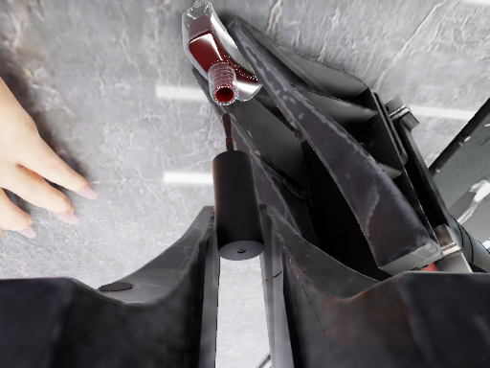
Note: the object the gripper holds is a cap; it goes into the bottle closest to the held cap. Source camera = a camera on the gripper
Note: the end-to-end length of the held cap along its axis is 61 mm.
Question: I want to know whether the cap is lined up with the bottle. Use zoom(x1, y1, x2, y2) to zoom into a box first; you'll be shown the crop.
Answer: zoom(170, 40, 290, 160)
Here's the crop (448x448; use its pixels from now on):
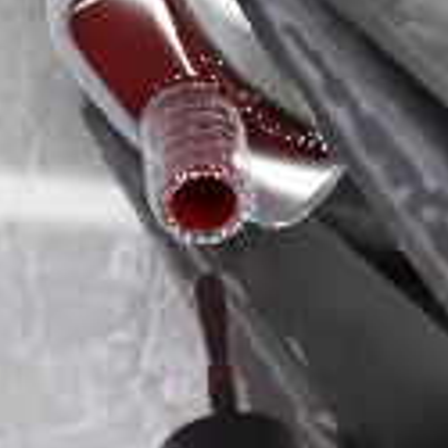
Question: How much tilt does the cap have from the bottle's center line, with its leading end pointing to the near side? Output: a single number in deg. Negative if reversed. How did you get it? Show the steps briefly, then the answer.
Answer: Leading end at (208, 280)
20 mm back along its center line: (224, 421)
If it were straight, that would be at (223, 413)
The difference has a component of 7.9 px to the far side
At about 6.79 px/mm, that's 7.9 / 6.79 = 1.2 mm
Its back end leans asin(1.2 / 20) = 3° that way, so its leading end points to the near side
Answer: 3
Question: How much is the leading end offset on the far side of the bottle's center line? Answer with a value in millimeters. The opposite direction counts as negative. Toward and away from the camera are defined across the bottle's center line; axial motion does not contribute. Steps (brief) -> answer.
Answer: Leading end at (208, 280), bottle at (203, 205)
Gap along the axis ≈ 6.7 mm
Pushed straight in, it lands at (204, 239)
Its miss has a component of 34.3 px to the far side
Scale that way ≈ 7.15 px/mm
Offset = 34.3 / 7.15 = 4.8 mm
Answer: 4.8
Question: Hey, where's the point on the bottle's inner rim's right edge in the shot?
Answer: (237, 201)
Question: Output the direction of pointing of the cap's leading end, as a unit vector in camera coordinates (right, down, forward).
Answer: [-0.11, -0.81, 0.57]
